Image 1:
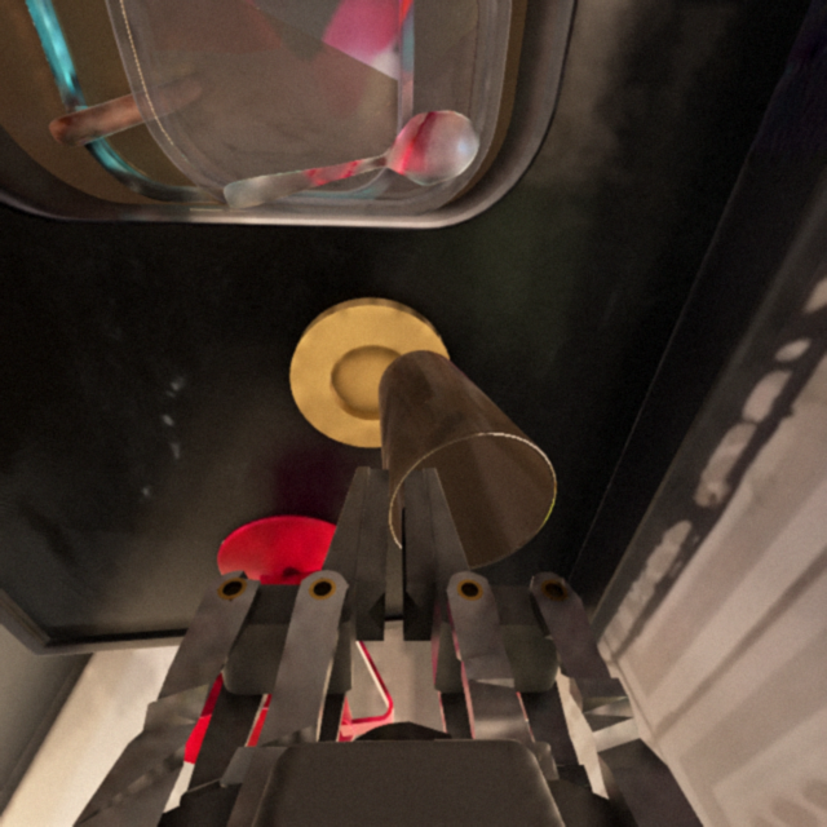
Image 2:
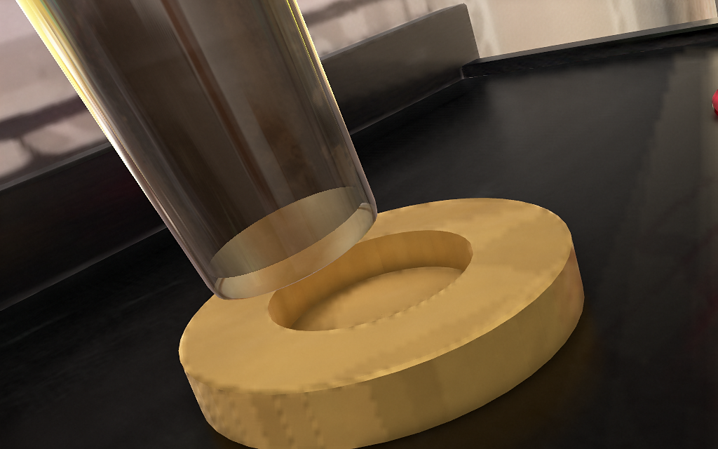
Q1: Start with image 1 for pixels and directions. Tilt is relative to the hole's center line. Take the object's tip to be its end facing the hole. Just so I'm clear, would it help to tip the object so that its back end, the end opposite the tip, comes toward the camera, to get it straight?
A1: No
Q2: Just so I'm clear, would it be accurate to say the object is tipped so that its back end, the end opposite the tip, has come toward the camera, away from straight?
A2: Yes
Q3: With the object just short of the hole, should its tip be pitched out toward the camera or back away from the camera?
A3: Out toward the camera
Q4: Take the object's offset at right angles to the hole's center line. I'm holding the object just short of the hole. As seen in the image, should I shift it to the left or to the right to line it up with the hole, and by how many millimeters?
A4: To the left, 28 mm
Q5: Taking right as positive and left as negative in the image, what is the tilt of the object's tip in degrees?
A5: -5°
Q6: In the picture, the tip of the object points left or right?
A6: left
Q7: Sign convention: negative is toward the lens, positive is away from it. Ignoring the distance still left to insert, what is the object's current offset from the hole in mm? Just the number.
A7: 4
